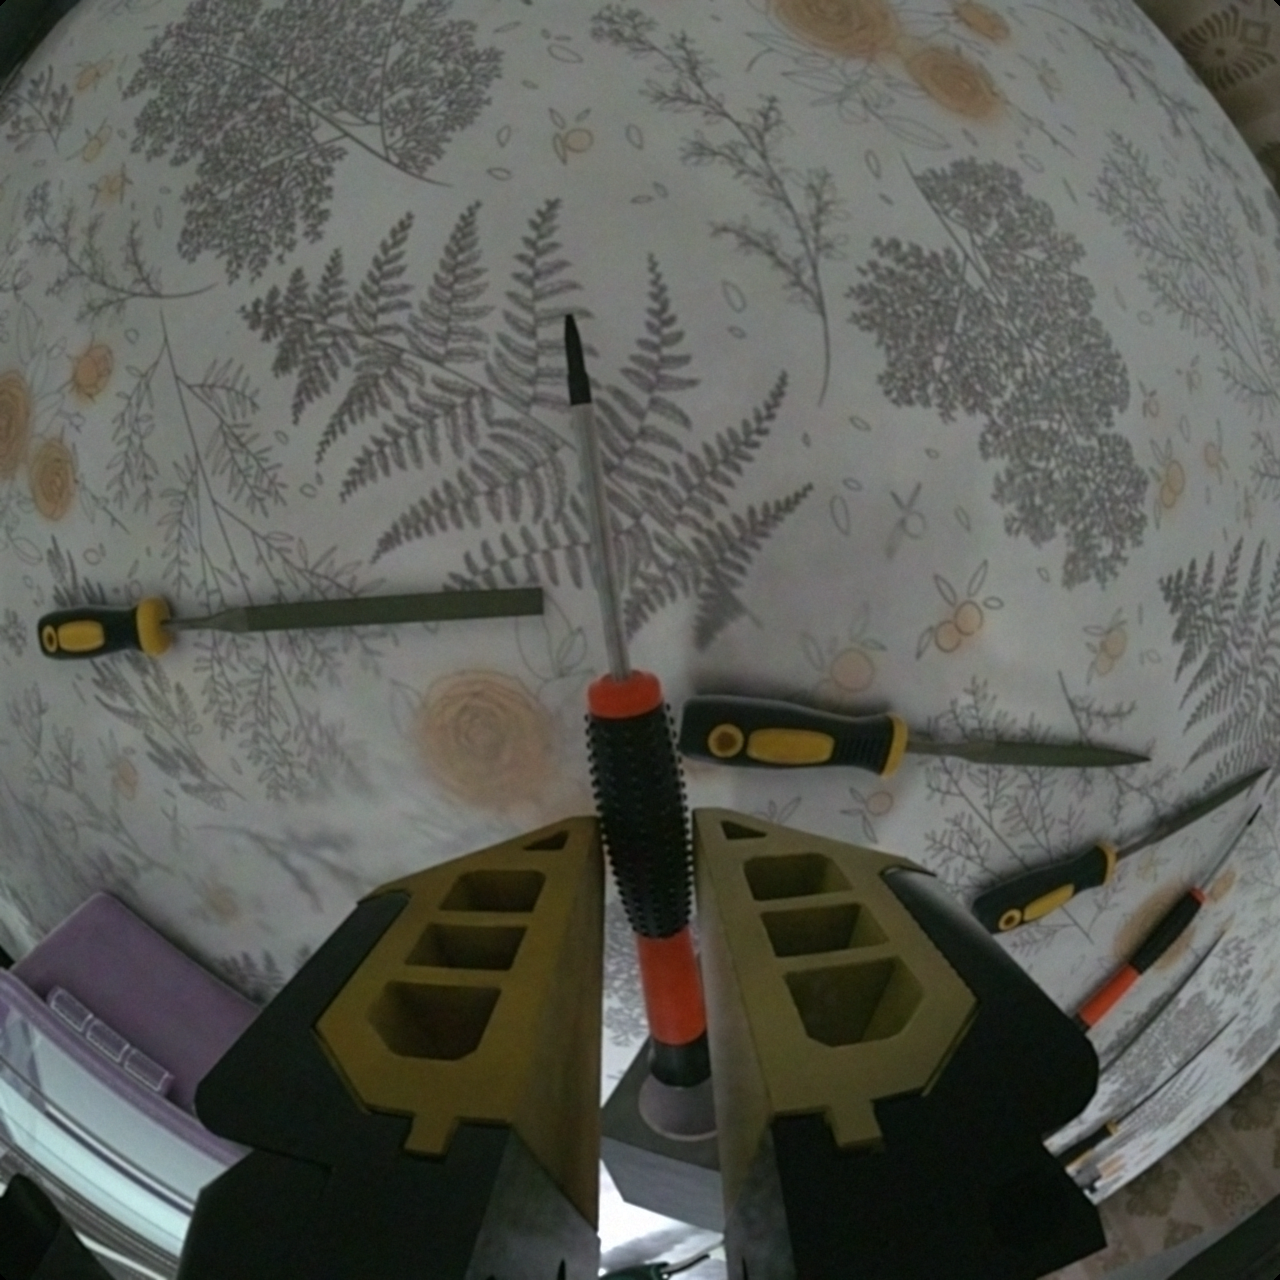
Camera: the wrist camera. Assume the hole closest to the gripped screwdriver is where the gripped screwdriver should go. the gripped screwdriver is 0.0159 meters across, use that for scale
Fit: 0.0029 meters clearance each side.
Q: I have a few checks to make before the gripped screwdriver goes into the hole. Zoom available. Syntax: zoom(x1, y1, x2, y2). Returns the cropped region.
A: zoom(550, 870, 870, 1190)
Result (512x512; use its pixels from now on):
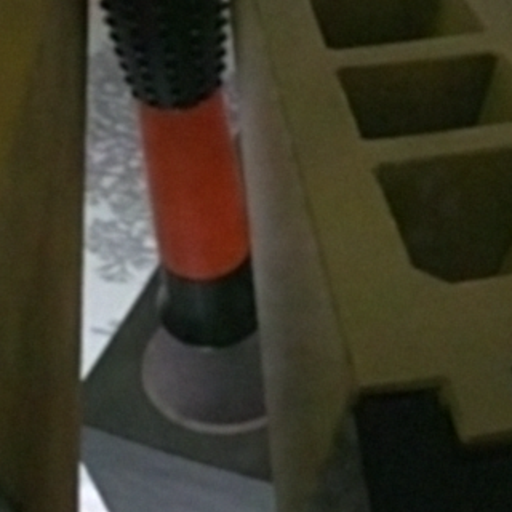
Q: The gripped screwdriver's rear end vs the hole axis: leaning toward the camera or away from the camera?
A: Toward
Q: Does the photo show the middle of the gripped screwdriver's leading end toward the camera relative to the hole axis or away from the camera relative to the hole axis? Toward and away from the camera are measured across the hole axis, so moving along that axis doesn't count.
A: Away
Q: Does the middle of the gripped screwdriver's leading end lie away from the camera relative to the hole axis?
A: Yes
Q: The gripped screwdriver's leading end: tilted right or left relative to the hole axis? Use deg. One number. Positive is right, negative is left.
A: -1.6
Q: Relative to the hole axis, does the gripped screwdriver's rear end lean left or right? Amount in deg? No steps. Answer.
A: Right, 1.6 degrees
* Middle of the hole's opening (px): [229, 361]
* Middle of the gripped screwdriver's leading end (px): [214, 309]
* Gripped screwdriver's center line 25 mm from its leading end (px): [197, 206]
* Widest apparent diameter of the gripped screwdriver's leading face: 113 px
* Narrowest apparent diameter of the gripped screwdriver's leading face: 88 px
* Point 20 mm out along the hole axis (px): [210, 280]
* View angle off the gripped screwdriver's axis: 32.6 degrees
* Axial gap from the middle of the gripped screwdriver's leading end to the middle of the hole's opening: 2.1 mm
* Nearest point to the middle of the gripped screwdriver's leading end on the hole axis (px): [227, 354]
